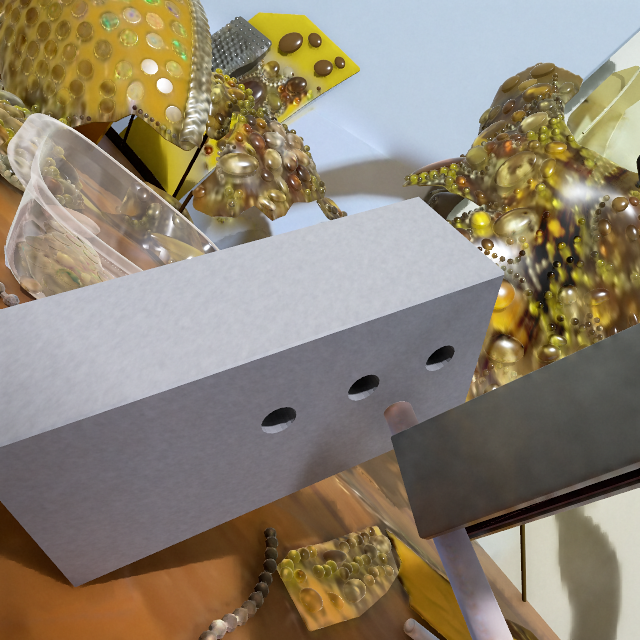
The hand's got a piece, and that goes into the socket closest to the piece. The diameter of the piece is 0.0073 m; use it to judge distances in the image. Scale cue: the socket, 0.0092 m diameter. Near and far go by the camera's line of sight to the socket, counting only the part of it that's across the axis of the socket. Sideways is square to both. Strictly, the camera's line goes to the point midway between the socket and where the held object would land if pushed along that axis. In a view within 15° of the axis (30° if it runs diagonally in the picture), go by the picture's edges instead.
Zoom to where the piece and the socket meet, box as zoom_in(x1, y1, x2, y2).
zoom_in(320, 340, 420, 440)
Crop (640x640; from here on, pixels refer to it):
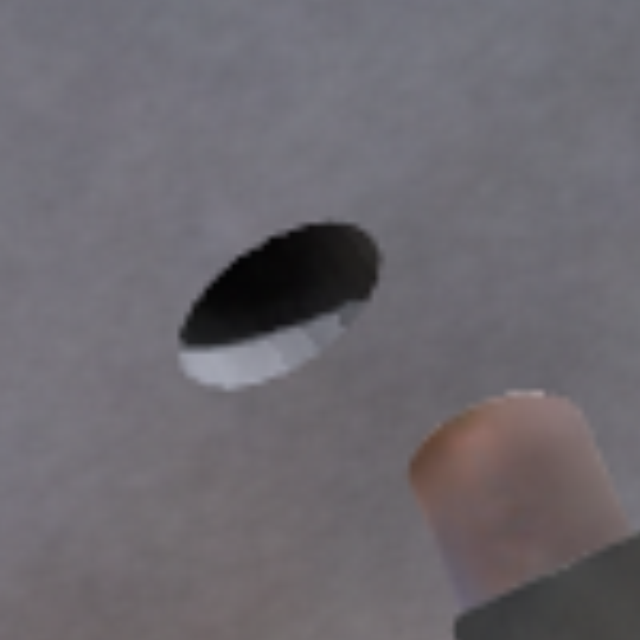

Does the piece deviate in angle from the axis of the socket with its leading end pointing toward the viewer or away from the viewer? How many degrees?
toward, 2°

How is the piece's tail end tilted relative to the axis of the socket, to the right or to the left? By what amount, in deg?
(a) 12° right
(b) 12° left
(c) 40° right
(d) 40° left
b

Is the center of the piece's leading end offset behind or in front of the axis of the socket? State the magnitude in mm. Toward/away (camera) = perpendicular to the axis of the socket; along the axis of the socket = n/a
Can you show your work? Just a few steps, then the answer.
Leading end at [490, 437], socket at [280, 306]
Gap along the axis ≈ 8.3 mm
Pushed straight in, it lands at [383, 286]
Its miss has a component of 42.1 px away from the viewer
Scale that way ≈ 13.17 px/mm
Offset = 42.1 / 13.17 = 3.2 mm
Answer: behind, 3.2 mm

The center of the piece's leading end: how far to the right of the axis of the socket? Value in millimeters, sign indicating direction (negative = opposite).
+3.9

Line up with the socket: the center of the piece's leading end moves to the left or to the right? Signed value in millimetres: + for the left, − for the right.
+3.9
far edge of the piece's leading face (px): [513, 471]
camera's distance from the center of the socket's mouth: 13.8 cm
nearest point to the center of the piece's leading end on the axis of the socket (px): [385, 461]
